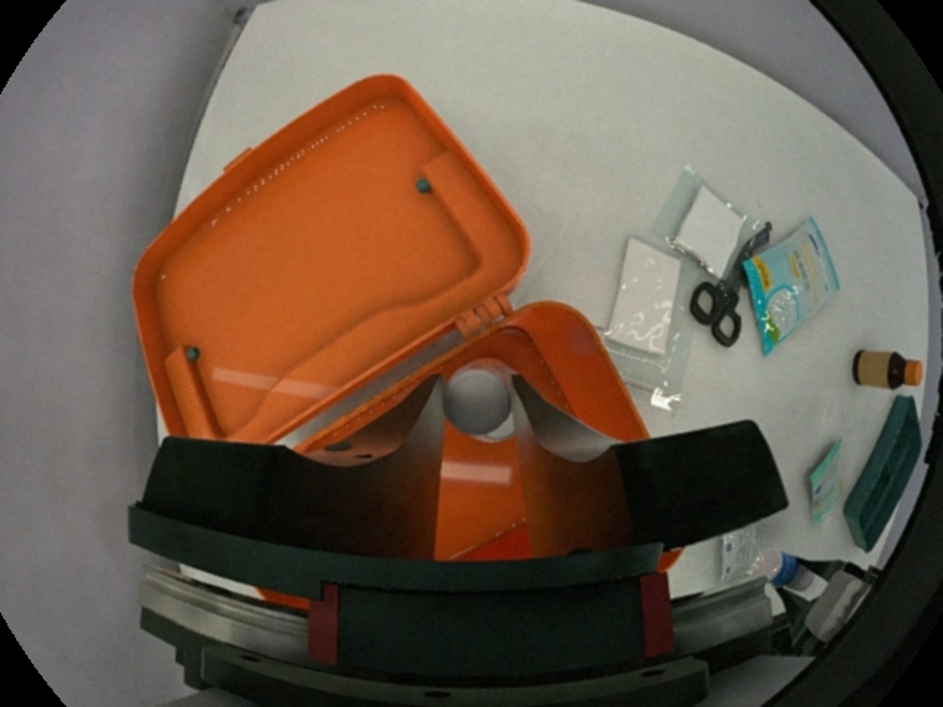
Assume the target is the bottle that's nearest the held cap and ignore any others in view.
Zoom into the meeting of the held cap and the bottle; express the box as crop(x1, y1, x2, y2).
crop(410, 290, 580, 460)
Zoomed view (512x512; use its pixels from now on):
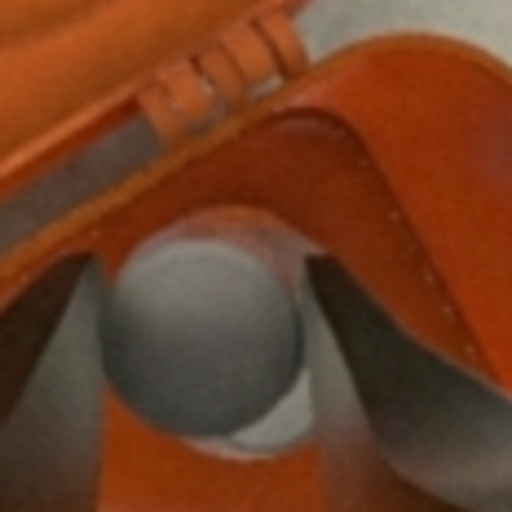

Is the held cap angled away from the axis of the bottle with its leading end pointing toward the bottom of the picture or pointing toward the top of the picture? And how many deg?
1 degree up

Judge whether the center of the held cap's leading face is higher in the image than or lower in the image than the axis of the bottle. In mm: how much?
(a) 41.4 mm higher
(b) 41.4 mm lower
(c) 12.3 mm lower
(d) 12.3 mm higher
d

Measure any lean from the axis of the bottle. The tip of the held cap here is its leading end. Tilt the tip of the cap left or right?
Left

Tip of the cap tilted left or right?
Right
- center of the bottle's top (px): (265, 386)
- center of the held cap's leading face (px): (203, 316)
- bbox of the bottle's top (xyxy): [191, 313, 336, 457]
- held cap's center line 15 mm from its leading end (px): (200, 335)
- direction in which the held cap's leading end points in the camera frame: [0.05, -0.06, 1.00]

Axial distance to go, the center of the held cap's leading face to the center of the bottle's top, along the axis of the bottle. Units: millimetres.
Can't tell exactly from nearly end-on: roughly 0 to 16 mm. A side view would settle it.
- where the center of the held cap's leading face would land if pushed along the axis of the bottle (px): (202, 309)
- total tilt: 4 degrees
